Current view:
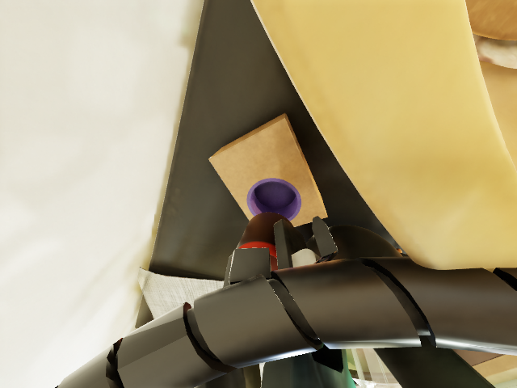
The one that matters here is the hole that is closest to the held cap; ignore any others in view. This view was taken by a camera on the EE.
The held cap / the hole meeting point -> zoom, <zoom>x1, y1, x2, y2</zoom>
<zoom>210, 150, 340, 280</zoom>
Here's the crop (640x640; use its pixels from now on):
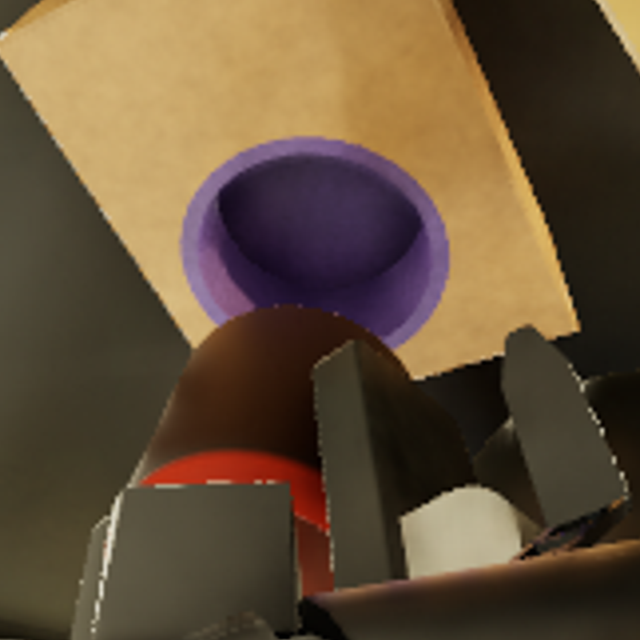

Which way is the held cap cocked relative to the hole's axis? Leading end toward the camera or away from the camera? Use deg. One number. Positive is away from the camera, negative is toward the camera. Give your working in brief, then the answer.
If it were straight, the held cap would be seen about 43° from end-on
It's seen about 33° from end-on
Its rear end leans 43 - 33 = 10° toward the camera, so its leading end points away from the camera
=> +10

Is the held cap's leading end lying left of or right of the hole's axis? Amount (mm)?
right, 1.1 mm

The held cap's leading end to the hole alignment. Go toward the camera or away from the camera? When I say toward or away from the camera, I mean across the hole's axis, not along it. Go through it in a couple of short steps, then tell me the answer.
Leading end at (298, 418), hole at (311, 261)
Gap along the axis ≈ 33.4 mm
Pushed straight in, it lands at (313, 294)
Its miss has a component of 32.8 px away from the camera
Scale that way ≈ 4.47 px/mm
Offset = 32.8 / 4.47 = 7.3 mm
=> toward

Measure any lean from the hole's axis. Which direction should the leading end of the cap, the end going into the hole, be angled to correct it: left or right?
left

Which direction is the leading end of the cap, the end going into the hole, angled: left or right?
right

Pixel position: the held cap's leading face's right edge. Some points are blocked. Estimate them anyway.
(424, 442)

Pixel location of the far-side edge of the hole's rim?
(300, 354)

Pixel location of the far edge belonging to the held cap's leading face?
(284, 519)

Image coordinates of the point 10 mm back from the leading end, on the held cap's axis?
(288, 455)

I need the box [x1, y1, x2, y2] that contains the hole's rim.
[197, 154, 431, 354]

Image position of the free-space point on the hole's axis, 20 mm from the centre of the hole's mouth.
(303, 327)

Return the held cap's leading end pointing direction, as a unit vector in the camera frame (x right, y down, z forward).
[0.21, -0.33, 0.92]

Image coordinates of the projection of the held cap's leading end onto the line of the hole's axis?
(296, 381)
